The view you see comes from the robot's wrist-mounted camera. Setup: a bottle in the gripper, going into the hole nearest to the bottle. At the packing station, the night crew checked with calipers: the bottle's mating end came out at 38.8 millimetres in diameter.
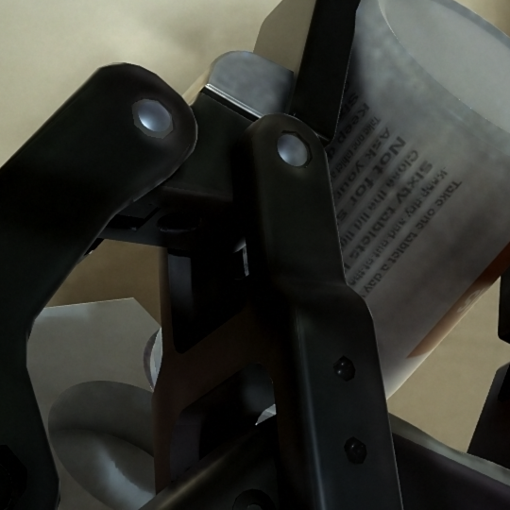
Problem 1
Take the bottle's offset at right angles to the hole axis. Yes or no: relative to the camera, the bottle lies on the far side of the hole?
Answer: Yes
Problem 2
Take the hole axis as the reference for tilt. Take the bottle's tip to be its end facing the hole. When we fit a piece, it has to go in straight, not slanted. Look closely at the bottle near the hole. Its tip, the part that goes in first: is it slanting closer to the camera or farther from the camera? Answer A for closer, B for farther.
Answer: B
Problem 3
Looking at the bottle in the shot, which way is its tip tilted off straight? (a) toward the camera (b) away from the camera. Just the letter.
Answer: b
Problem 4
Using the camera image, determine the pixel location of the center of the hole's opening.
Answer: (142, 449)
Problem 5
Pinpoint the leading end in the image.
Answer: (229, 387)
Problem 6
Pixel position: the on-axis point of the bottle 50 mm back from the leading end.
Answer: (363, 217)
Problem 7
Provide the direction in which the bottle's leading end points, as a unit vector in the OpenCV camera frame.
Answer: [-0.56, 0.72, 0.41]
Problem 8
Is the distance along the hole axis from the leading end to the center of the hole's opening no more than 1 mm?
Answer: no
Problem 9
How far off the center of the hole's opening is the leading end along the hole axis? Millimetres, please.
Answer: 20.7 mm
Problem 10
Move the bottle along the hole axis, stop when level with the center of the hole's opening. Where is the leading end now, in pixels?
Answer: (178, 464)
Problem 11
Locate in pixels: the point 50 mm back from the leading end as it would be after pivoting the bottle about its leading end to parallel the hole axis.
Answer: (359, 187)
